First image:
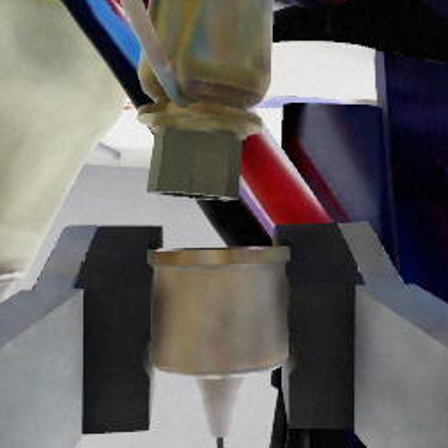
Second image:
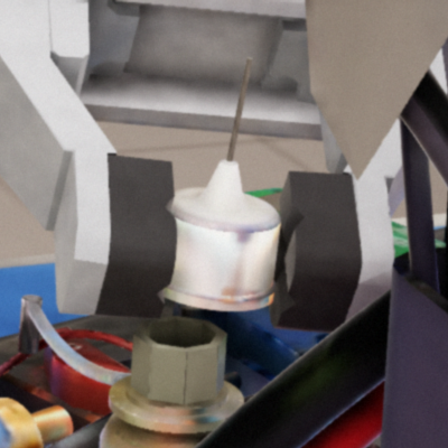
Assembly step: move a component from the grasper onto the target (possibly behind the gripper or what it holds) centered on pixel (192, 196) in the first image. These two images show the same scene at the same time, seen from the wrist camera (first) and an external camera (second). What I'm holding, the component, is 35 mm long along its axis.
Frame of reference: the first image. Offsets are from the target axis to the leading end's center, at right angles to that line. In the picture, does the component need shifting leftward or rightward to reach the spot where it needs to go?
It needs shifting leftward.

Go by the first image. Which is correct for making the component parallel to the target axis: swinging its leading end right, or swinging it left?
Right

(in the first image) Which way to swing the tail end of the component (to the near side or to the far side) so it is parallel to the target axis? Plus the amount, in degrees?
1 degree to the far side

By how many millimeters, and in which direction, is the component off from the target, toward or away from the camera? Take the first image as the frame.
2.8 mm toward the camera
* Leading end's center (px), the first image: (218, 248)
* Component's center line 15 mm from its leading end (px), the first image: (219, 388)
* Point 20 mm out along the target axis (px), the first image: (175, 366)
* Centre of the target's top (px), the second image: (180, 333)
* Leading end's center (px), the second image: (209, 286)
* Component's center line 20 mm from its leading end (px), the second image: (229, 157)
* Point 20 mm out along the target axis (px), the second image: (187, 205)
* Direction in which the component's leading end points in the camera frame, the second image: [-0.13, 0.92, 0.36]
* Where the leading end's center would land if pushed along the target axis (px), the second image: (207, 326)
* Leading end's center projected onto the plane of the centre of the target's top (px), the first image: (222, 197)
